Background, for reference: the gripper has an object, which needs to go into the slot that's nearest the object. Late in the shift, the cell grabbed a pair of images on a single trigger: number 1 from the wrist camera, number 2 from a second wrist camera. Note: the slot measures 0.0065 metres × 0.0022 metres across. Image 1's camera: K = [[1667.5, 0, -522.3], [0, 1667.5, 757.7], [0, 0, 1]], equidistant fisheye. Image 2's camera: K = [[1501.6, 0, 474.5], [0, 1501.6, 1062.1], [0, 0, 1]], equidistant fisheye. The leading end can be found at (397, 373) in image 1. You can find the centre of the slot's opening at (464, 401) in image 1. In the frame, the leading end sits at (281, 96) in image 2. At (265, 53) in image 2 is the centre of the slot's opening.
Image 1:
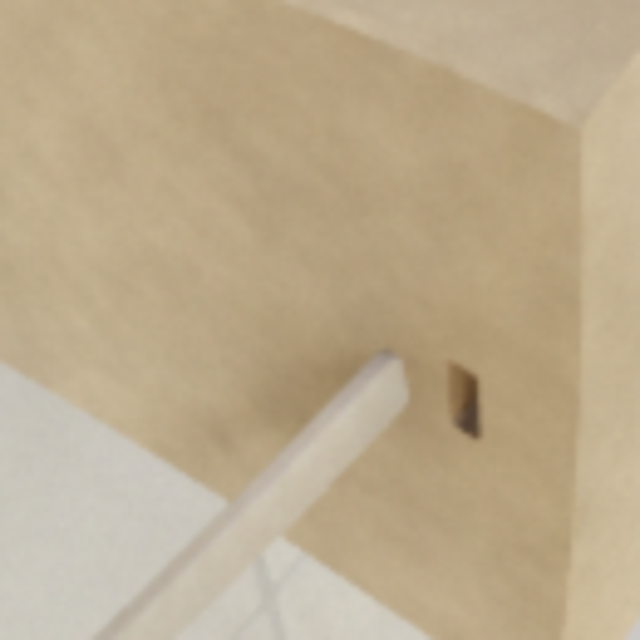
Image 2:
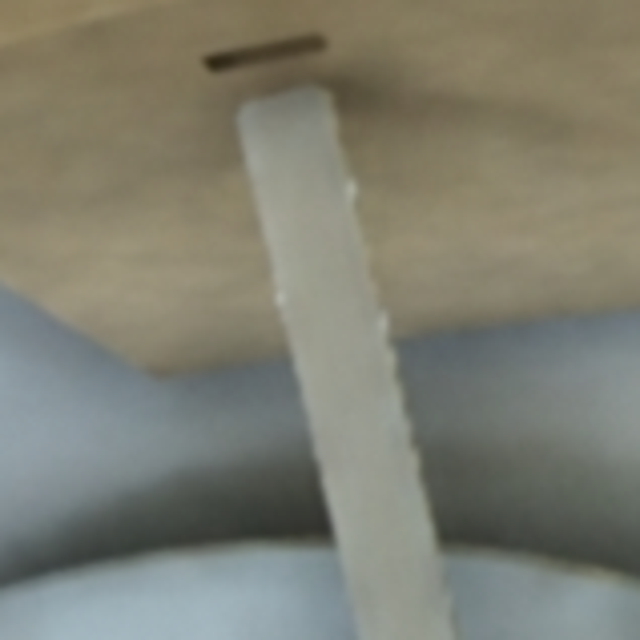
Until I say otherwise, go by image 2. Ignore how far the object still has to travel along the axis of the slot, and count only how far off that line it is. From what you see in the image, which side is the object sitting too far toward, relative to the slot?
The right
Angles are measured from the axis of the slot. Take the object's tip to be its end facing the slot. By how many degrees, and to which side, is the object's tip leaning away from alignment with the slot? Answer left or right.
6 degrees, left
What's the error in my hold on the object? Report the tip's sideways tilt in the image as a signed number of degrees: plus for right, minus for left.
-6°
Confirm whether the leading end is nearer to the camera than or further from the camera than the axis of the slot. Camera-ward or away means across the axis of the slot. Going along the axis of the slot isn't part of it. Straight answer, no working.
Further
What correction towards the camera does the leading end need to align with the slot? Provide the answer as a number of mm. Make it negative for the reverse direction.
4
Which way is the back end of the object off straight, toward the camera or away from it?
Away from the camera, by 6°.
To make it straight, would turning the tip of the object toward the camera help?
No
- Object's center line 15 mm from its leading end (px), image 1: (228, 545)
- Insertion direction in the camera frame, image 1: [0.69, -0.72, -0.07]
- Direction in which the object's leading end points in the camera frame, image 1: [0.70, -0.68, -0.21]
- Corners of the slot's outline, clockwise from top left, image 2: (199, 57), (322, 32), (330, 49), (211, 73)
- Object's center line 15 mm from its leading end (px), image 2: (338, 345)
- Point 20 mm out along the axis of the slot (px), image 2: (302, 402)
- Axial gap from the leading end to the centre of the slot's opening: 1 mm
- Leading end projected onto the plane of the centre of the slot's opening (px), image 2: (280, 84)
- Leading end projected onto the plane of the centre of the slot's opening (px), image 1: (404, 364)
